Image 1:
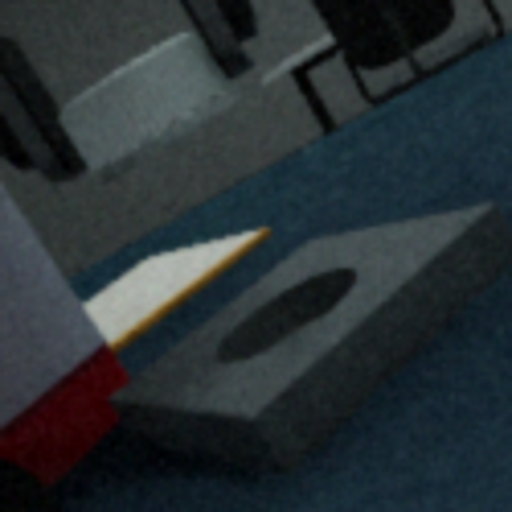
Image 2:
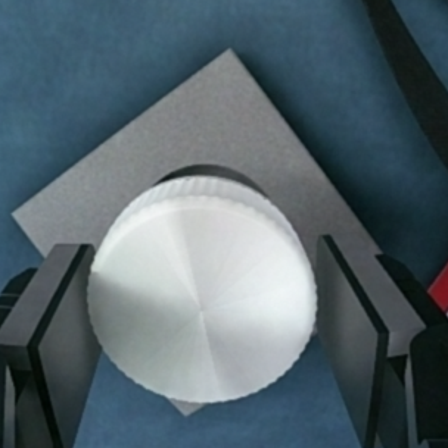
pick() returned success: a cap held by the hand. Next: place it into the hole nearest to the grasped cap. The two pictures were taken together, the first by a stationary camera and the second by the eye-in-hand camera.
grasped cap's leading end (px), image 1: (172, 141)
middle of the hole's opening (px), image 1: (285, 313)
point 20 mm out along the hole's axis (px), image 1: (246, 250)
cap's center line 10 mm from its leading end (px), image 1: (149, 106)
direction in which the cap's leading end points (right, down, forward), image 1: [0.51, 0.83, 0.23]
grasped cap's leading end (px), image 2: (203, 273)
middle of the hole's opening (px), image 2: (206, 235)
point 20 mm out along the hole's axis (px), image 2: (205, 255)
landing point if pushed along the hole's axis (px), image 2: (207, 212)
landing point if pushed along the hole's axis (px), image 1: (284, 322)

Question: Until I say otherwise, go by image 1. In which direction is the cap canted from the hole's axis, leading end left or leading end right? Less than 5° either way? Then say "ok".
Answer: ok

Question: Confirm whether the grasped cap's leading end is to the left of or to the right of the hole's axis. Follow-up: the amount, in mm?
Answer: left, 1.5 mm

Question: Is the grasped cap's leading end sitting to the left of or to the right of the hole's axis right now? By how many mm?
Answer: left, 1.5 mm

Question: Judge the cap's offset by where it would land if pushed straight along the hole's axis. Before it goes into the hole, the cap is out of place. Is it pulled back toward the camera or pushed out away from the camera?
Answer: Pulled back

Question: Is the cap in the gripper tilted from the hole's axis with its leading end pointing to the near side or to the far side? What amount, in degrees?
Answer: near side, 1°
